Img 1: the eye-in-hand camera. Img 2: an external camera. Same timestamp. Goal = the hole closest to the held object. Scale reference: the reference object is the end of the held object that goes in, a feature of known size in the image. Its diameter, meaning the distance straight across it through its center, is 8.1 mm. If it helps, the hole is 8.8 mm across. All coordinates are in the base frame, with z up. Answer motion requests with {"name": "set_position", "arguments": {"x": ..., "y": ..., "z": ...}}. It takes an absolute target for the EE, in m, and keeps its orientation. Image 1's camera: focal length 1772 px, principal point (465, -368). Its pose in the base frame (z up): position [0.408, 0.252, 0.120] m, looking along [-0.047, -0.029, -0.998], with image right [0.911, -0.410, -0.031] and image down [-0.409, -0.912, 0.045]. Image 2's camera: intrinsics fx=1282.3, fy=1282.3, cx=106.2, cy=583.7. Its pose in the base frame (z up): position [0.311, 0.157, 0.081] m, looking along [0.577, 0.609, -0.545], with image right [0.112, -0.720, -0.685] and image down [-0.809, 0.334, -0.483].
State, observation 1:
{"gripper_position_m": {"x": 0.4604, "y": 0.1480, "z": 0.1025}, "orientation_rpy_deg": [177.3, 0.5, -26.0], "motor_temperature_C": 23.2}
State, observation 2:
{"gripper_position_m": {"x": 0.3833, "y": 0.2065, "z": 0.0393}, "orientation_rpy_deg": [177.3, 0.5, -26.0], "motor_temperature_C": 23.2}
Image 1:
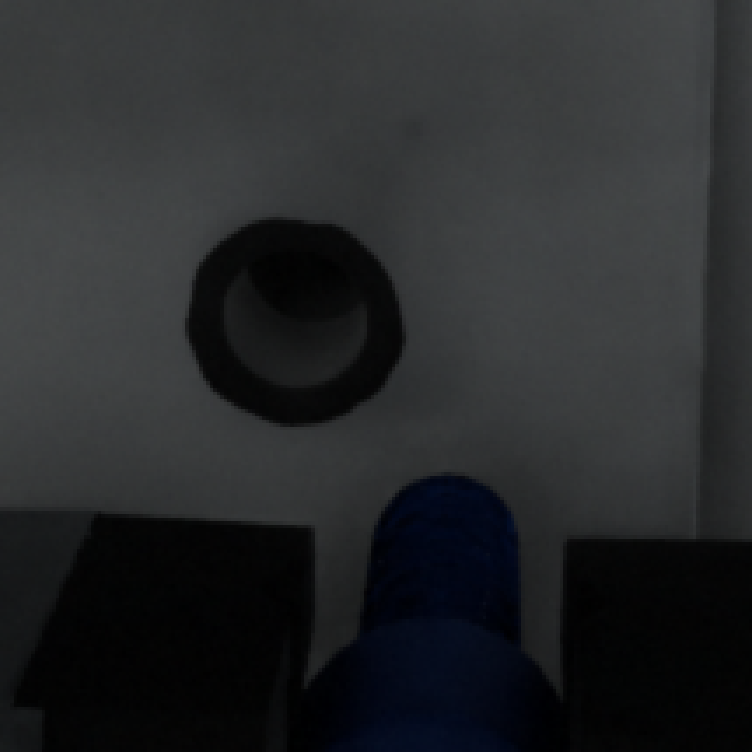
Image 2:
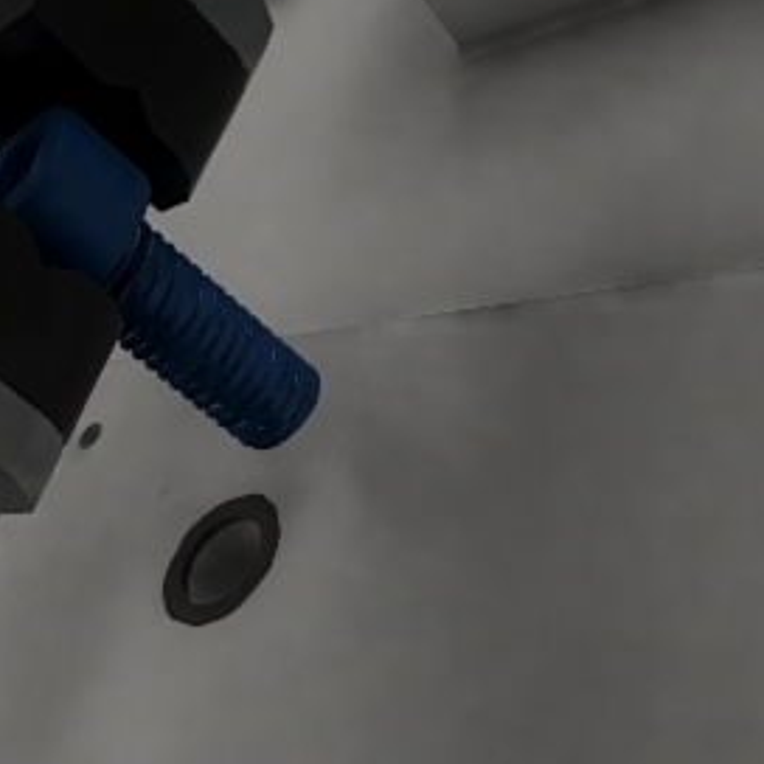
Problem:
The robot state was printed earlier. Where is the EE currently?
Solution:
{"x": 0.3833, "y": 0.2065, "z": 0.0393}
